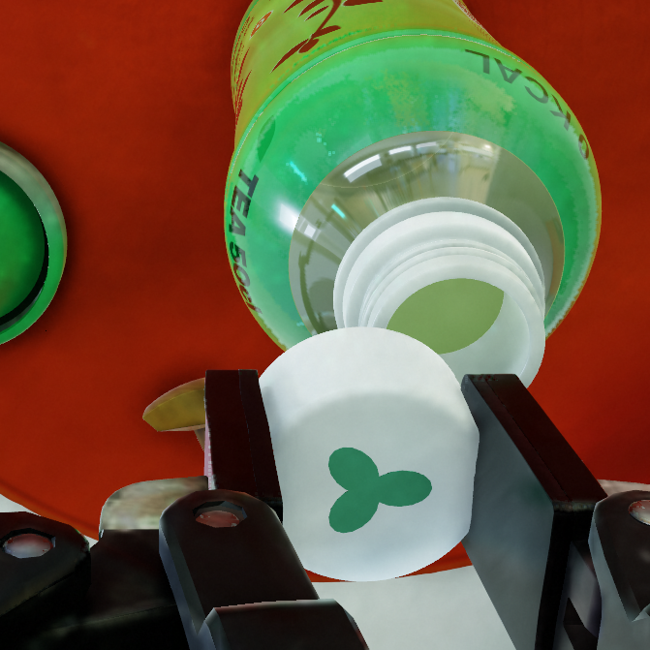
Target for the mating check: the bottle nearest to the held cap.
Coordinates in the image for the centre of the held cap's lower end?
(352, 423)

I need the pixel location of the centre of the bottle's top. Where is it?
(456, 347)

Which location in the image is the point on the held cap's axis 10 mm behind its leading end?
(364, 462)

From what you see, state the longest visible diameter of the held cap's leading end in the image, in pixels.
224 px

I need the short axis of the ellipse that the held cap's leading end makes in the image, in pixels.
189 px

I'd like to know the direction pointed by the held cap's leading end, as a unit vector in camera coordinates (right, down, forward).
[0.00, -0.44, 0.90]

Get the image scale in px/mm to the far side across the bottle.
6.3

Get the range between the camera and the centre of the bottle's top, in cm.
19.1 cm

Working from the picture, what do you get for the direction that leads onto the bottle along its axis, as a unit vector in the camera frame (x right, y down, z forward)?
[0.07, -0.39, 0.92]

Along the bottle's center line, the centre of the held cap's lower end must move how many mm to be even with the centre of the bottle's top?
13.4 mm

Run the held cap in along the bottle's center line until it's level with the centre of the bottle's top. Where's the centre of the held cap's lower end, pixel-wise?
(345, 380)

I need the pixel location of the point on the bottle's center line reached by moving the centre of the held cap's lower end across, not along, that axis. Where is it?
(471, 387)

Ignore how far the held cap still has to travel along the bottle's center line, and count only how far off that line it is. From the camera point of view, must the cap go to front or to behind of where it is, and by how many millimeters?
To front, 0.9 mm

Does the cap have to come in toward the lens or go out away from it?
in

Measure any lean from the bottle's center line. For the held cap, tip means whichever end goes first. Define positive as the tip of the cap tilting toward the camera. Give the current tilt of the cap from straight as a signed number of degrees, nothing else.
4

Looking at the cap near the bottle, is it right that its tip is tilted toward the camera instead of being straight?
Yes

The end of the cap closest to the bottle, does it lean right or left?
It leans left.

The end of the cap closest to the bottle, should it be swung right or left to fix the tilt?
It should be swung right.

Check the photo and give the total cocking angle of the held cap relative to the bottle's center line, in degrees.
5 degrees

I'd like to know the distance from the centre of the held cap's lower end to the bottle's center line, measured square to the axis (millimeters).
16.6 mm
